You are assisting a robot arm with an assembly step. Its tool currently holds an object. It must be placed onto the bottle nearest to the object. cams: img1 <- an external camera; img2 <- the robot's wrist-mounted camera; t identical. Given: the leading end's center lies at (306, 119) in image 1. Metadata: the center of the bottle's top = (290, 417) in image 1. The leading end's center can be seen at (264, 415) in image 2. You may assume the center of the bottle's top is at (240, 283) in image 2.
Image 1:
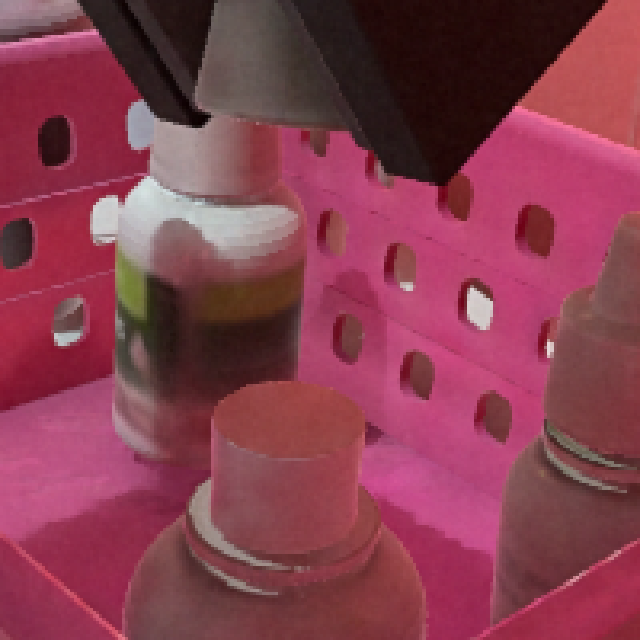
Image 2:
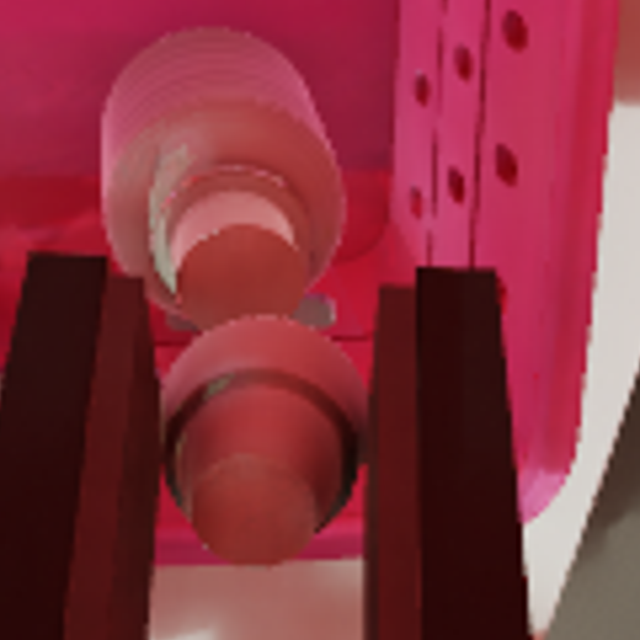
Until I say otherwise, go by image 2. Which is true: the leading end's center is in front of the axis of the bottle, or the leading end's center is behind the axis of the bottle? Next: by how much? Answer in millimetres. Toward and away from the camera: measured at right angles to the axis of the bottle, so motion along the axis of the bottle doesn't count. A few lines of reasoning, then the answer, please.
Image 2: leading end at (264, 415), bottle at (240, 283)
Image 1: leading end at (306, 119), bottle at (290, 417)
Let g be the gap along the axis, d the offset away from image 2's camera, and s the offset to the right in image 2
s ≈ -0.3 mm
In image 2 it looks 12.6 mm out along the axis: 0.43 g + 0.9 d = 12.6
In image 1 it looks 25.8 mm out along the axis: 0.87 g - 0.4 d - 0.3 s = 25.8
Solving: g = 29.5 mm, d = -0.1 mm
Answer: 0.1 mm in front
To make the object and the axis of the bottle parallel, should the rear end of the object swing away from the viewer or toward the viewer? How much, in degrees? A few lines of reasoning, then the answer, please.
If it were straight, the object would be seen about 30° from end-on
It's seen about 19° from end-on
Its rear end leans 30 - 19 = 11° toward the viewer, so its leading end points away from the viewer
Answer: 11° away
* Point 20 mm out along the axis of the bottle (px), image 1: (302, 222)
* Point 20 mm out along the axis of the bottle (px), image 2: (258, 368)
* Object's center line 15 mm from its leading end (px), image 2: (258, 472)
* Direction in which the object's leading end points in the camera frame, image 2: [-0.03, -0.07, 1.00]
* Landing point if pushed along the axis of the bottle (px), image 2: (237, 283)
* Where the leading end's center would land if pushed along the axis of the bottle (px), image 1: (288, 415)
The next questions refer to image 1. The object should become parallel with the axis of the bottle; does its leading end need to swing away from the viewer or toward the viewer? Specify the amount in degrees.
13° away
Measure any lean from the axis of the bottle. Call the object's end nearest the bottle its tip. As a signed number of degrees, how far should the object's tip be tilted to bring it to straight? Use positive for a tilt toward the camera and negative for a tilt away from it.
-13°
